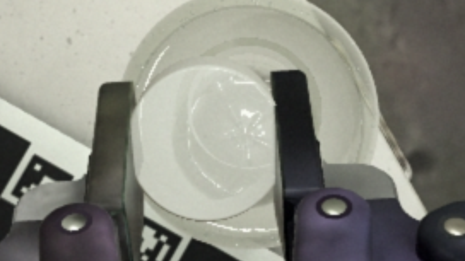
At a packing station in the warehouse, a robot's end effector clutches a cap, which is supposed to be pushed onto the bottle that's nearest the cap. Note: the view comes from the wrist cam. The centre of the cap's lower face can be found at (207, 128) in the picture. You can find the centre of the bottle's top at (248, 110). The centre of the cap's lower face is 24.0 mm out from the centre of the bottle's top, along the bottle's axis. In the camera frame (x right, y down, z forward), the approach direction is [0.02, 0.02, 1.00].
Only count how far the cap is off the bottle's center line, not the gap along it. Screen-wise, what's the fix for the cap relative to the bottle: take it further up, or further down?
Take it further up on the screen.
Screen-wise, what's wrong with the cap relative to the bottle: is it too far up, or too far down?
It's too far down on the screen.
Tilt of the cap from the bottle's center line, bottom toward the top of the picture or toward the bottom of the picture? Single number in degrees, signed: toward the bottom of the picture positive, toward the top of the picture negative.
-11
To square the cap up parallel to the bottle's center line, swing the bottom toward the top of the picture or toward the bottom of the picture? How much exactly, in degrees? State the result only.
down, 11°
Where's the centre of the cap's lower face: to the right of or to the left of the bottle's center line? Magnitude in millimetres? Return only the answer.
left, 8.4 mm
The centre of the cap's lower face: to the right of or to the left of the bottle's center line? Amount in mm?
left, 8.4 mm
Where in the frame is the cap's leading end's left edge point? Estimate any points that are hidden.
(133, 129)
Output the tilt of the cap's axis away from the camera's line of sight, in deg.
10°
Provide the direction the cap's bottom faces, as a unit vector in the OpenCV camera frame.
[-0.01, -0.18, 0.98]
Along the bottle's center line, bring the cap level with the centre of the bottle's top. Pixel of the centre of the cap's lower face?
(210, 131)
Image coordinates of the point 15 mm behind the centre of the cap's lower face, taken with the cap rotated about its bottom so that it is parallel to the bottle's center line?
(204, 126)
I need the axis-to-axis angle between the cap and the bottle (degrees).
11°
